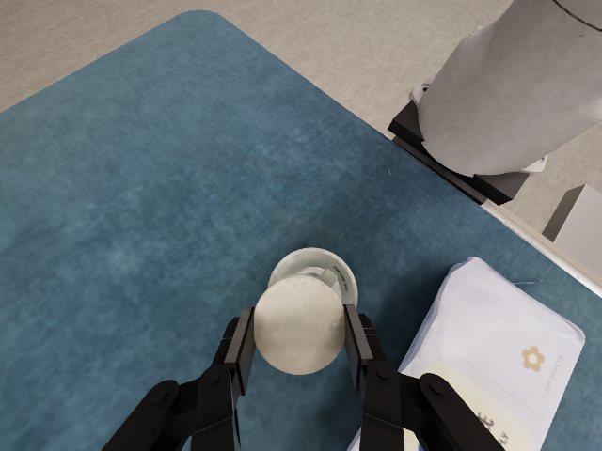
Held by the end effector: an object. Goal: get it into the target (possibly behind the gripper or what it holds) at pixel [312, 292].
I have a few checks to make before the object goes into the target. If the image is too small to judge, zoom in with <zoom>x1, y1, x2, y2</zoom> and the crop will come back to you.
<zoom>200, 210, 440, 450</zoom>
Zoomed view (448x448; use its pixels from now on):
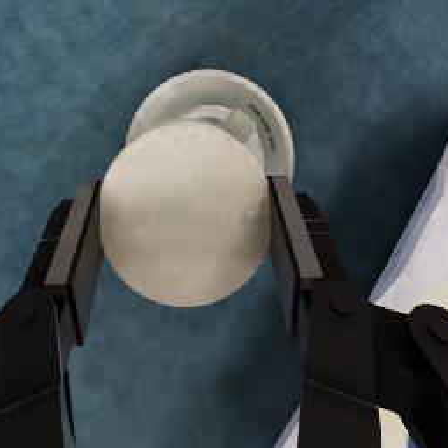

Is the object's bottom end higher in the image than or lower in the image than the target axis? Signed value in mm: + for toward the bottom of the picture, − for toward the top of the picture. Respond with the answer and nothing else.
14.3

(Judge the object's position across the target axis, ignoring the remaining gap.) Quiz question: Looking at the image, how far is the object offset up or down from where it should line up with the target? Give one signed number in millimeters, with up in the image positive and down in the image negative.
-14.3 mm

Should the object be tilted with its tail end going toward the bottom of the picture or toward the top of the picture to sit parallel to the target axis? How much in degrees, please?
up, 12°

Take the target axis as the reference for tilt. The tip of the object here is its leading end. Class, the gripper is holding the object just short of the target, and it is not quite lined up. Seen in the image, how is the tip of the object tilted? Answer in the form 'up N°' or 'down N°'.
up 12°
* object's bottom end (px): (185,194)
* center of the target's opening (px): (210,152)
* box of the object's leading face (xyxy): [110, 118, 261, 274]
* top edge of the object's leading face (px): (185,118)
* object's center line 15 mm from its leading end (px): (185,209)
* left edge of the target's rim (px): (131,152)
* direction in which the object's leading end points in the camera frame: [0.01, 0.10, 0.99]
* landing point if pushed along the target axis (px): (184,188)
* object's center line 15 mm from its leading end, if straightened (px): (186,199)
